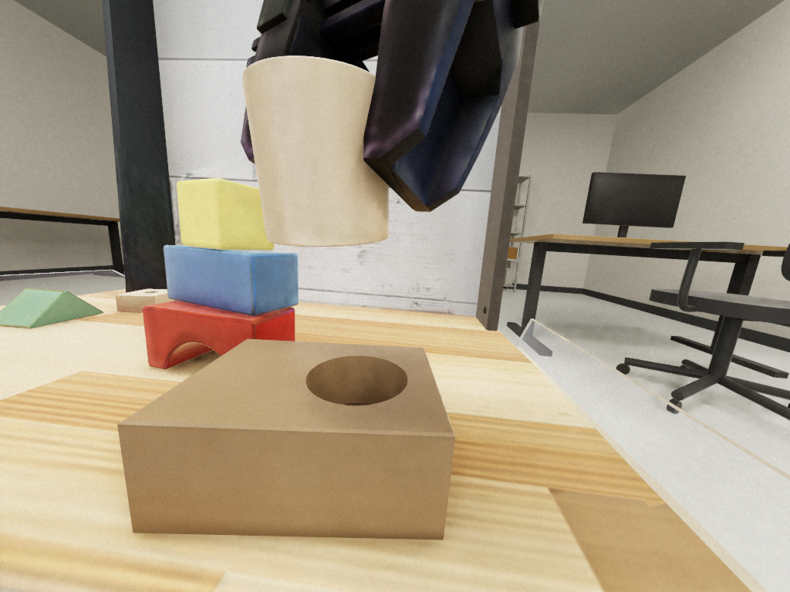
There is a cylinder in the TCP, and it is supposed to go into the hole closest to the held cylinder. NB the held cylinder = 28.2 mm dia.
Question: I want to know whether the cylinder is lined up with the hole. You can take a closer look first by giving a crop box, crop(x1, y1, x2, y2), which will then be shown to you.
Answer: crop(60, 0, 550, 490)
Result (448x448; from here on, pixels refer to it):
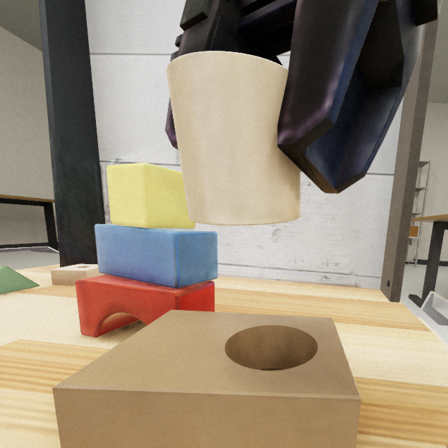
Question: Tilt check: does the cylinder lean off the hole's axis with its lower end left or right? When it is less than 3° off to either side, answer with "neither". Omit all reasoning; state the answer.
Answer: Right
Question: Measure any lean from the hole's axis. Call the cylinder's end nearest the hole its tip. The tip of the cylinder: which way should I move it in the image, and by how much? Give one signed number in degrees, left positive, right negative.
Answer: 5°
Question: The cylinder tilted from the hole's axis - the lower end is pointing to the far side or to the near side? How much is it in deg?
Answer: Far side, 9°
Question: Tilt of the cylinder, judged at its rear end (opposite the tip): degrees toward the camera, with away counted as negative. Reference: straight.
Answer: 9°
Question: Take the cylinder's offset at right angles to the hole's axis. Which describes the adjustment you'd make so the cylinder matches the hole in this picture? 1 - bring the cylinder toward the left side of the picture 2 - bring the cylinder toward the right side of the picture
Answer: 2
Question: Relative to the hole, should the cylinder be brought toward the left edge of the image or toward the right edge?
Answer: It should be brought toward the right edge.
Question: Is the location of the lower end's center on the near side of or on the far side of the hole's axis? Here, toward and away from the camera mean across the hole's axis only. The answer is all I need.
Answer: Near side
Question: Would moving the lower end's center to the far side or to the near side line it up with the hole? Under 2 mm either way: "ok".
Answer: Far side
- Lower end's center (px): (247, 217)
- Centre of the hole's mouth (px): (272, 343)
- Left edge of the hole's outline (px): (225, 344)
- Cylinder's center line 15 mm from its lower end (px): (242, 155)
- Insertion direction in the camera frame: [-0.06, 0.98, 0.18]
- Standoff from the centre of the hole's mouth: 38.7 mm
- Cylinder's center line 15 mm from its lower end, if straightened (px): (248, 157)
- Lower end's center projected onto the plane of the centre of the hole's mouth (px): (245, 351)
